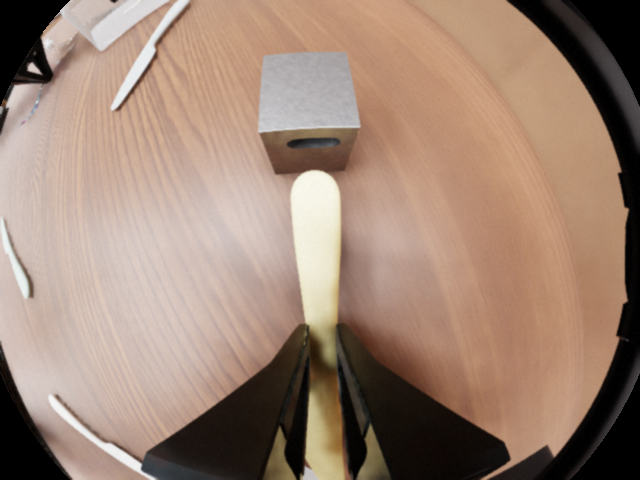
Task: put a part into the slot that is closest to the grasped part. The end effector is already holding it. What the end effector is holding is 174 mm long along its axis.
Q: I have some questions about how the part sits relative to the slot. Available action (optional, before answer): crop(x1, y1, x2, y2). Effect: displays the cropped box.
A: crop(200, 90, 480, 370)
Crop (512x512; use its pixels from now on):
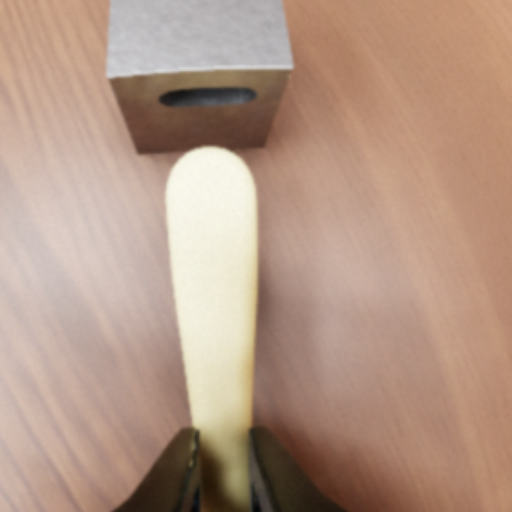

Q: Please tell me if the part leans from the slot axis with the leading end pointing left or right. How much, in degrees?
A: right, 0.6°

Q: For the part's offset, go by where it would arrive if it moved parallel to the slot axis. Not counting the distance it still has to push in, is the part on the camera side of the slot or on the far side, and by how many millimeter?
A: On the far side, 12.9 mm.

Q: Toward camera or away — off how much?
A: 12.9 mm away from the camera.

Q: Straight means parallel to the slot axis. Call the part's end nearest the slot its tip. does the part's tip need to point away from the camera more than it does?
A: no

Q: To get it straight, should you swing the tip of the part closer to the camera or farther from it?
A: closer

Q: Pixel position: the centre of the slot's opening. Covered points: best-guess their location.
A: (208, 97)

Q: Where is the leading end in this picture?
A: (208, 148)

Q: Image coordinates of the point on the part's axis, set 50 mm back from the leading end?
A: (219, 347)

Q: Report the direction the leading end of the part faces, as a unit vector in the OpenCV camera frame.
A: [-0.06, -0.98, 0.16]

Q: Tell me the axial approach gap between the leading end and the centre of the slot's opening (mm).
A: 8.2 mm

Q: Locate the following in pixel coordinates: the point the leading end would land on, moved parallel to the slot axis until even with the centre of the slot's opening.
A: (206, 120)

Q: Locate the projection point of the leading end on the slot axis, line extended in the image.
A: (210, 127)

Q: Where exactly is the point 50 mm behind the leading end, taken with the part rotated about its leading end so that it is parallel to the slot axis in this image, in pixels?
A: (221, 346)

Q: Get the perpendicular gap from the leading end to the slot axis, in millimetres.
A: 12.9 mm
